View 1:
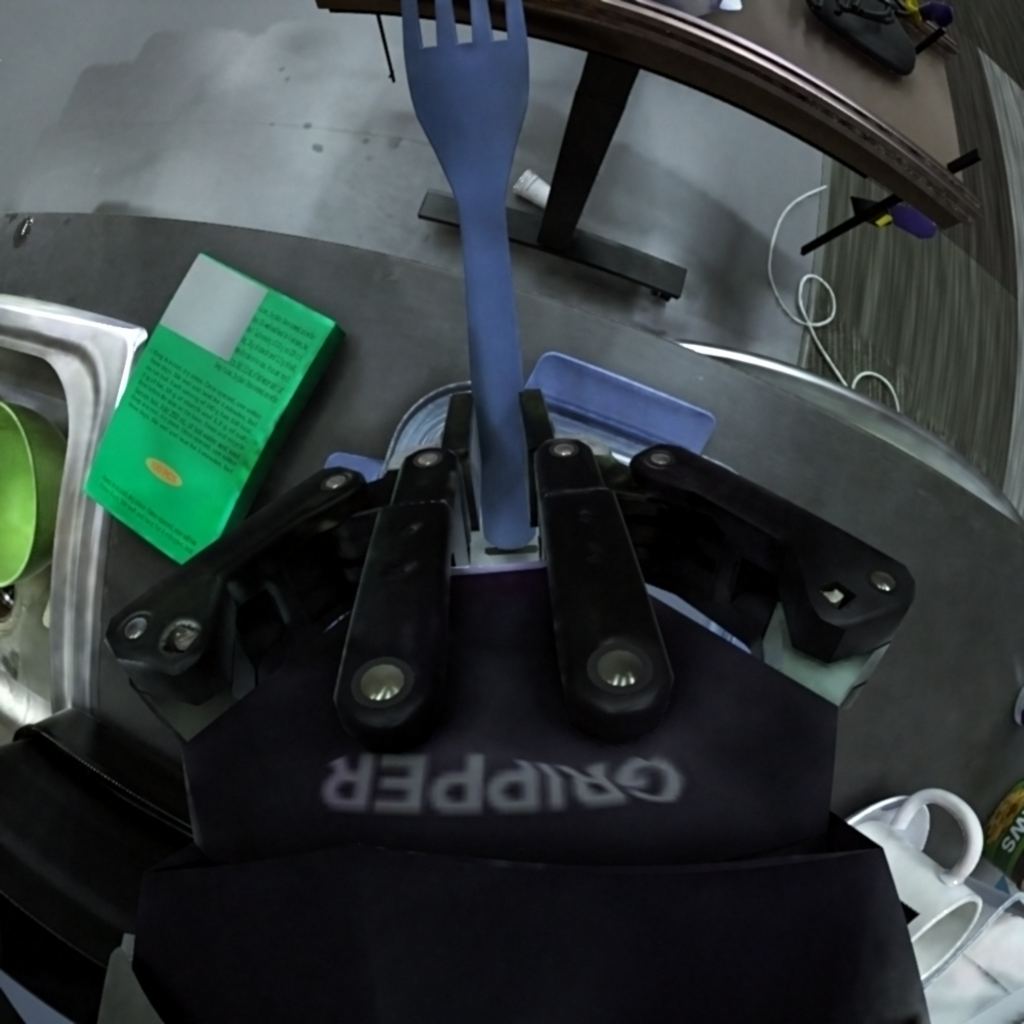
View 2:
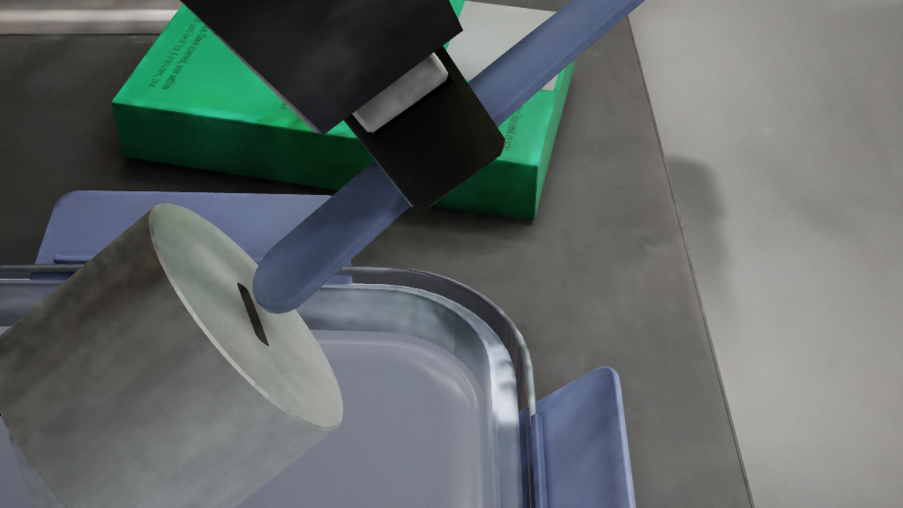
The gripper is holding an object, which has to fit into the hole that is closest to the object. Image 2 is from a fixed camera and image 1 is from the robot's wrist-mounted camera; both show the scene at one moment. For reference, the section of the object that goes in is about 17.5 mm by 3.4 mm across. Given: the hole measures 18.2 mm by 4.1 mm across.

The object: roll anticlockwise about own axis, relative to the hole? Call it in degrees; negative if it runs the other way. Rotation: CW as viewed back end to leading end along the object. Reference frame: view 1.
-1

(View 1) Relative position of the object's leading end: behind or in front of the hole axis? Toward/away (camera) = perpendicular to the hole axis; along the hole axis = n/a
in front

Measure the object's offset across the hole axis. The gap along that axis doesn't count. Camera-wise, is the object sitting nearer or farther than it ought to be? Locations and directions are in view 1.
nearer

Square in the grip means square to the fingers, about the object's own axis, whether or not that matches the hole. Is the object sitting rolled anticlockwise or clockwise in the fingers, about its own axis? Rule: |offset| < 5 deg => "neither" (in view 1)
neither

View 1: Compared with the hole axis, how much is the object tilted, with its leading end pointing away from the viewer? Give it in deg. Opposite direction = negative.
-1

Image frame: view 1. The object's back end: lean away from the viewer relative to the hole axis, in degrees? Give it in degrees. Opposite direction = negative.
1
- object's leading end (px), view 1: (511,547)
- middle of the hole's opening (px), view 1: (511,550)
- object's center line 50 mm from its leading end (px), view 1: (498,414)
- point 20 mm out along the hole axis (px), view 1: (510,503)
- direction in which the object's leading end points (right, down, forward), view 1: [0.07, 0.78, 0.62]
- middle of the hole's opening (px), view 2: (252,313)
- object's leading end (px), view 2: (257,300)
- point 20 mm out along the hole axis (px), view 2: (329,250)
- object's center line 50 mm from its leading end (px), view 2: (452,136)
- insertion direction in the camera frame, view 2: [-0.78, 0.62, 0.13]
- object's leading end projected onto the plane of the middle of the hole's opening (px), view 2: (247,309)
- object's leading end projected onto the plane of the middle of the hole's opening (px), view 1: (511,553)
